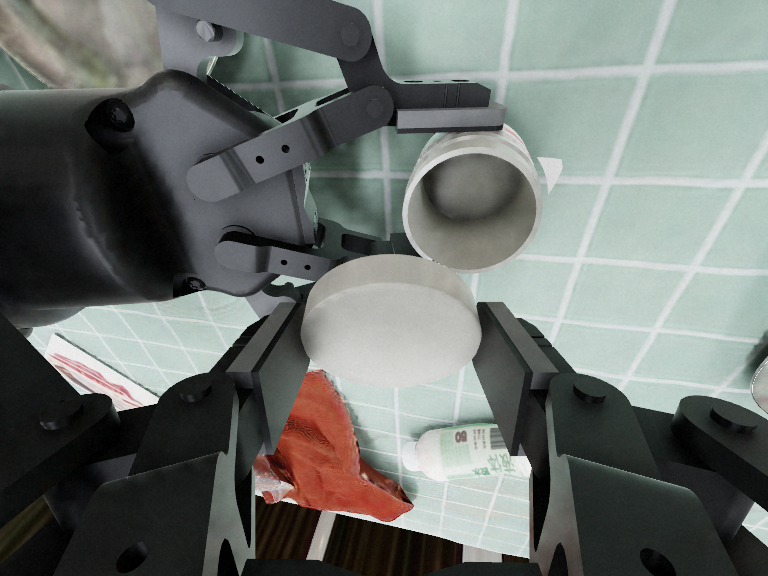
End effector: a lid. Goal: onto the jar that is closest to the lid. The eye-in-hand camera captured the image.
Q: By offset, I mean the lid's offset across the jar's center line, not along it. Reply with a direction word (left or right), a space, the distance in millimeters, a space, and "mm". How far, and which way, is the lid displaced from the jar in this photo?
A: left 18.8 mm
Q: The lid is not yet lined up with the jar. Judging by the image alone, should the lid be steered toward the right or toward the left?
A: Toward the right
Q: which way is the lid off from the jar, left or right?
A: left
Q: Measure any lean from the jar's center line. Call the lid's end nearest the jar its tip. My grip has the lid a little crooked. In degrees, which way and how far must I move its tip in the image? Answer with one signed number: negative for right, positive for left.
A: -12°
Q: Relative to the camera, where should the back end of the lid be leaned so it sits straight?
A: Toward the camera
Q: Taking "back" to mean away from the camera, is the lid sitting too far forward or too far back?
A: too far back
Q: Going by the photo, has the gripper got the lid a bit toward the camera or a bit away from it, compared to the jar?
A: A bit away from the camera, 23.8 mm.
